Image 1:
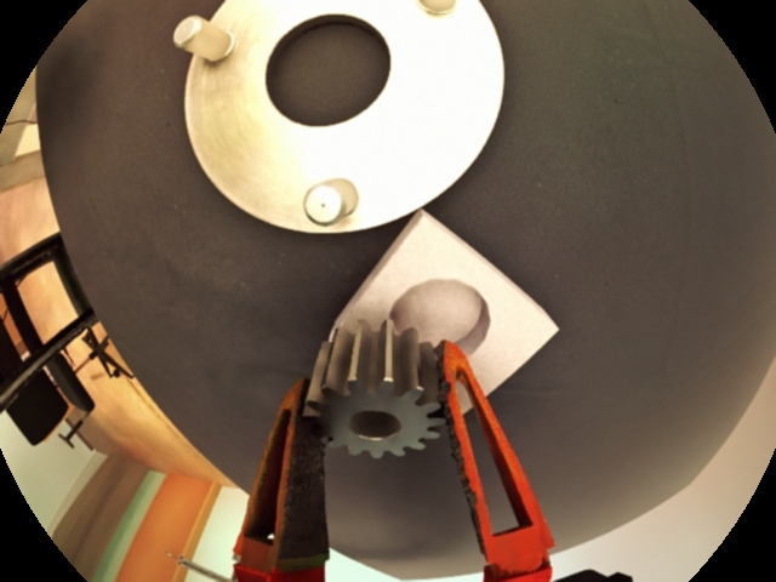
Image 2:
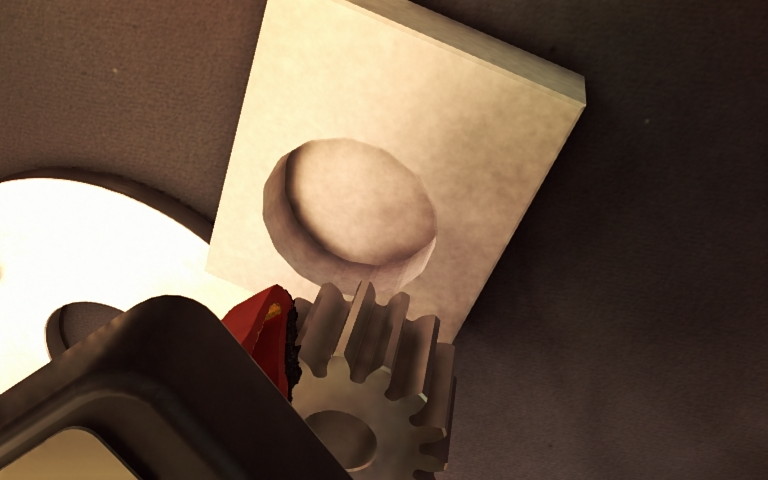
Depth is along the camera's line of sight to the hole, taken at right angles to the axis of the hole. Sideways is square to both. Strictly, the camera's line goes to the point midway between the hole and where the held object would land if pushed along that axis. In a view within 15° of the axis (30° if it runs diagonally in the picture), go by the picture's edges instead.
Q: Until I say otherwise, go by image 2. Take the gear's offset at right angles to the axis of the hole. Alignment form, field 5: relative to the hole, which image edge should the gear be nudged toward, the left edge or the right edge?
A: Left edge

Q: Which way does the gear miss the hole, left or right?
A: right

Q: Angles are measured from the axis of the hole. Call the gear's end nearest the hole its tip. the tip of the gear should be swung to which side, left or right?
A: right

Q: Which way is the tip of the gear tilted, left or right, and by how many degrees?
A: Left, 2 degrees

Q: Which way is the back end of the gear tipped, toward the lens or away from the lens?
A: Toward the lens

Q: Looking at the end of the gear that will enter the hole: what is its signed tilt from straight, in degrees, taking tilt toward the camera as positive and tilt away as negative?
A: -4°

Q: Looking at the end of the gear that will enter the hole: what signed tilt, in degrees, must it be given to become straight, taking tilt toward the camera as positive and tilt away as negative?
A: 4°

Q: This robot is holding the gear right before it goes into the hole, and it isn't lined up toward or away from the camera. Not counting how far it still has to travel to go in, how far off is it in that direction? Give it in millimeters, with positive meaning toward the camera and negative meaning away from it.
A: -17.0 mm

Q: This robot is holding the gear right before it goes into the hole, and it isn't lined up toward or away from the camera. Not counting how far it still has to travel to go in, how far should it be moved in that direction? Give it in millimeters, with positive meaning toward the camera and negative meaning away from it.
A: +17.0 mm

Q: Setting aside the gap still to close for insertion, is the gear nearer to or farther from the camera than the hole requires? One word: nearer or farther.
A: farther
